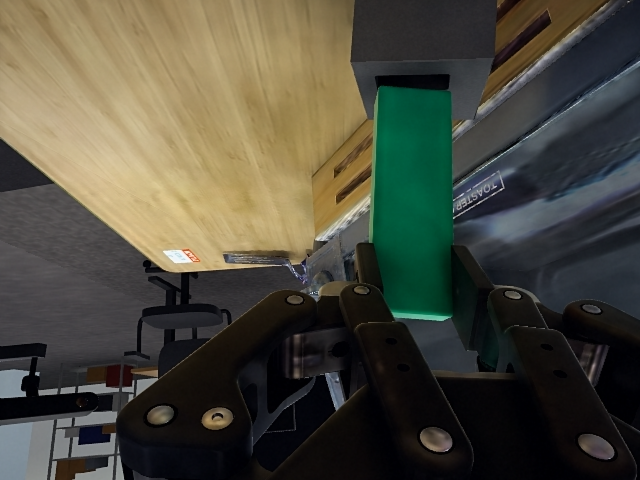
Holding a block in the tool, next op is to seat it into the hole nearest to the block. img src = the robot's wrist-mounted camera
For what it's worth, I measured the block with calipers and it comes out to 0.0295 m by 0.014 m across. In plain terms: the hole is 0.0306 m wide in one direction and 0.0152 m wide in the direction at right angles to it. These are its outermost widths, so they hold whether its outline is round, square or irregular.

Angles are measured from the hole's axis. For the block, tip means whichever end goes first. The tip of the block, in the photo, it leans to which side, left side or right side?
left

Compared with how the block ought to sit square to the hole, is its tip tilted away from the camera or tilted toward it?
Away from the camera

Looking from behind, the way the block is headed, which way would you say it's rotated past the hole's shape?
Clockwise.

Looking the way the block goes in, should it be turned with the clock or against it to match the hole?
Against it

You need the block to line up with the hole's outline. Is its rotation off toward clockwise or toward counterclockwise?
It's off toward clockwise.

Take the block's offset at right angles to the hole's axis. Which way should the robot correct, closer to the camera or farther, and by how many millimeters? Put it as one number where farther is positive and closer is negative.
+4 mm

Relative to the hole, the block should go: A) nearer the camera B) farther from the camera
B

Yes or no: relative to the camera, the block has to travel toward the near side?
No
